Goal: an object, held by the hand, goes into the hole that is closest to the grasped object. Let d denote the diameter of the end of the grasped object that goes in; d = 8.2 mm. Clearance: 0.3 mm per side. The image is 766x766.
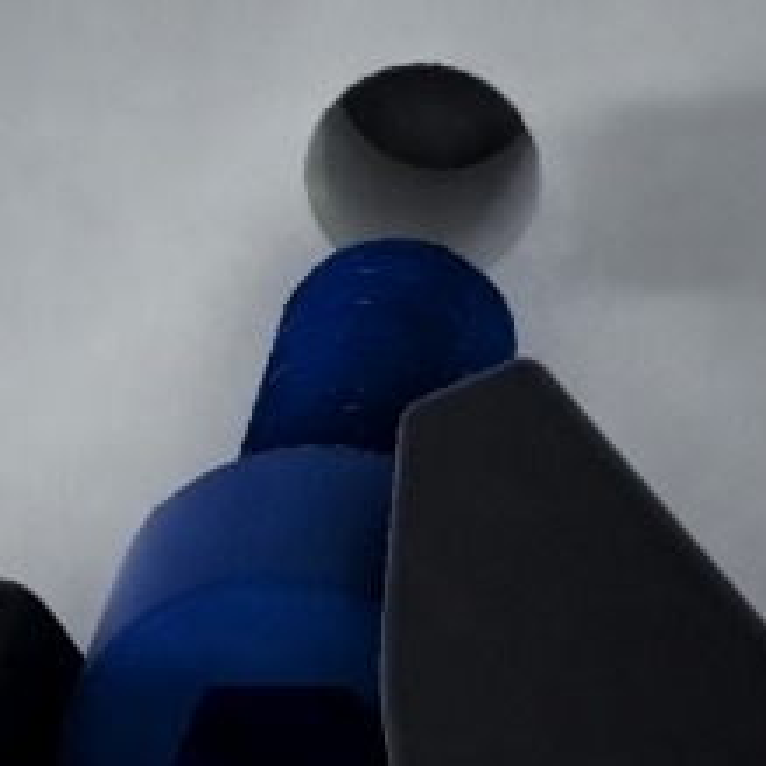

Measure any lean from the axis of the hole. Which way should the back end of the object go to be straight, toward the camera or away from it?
Toward the camera, by 4°.
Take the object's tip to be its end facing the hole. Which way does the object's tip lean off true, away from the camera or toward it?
Toward
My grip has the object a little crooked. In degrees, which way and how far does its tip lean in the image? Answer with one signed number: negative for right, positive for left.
-2°
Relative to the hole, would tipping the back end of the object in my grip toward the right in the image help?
Yes
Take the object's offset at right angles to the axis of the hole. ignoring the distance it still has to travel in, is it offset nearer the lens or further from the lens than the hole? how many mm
further from the lens, 1.7 mm
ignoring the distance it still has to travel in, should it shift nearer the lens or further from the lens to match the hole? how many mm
nearer the lens, 1.7 mm
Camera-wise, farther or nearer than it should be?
Farther
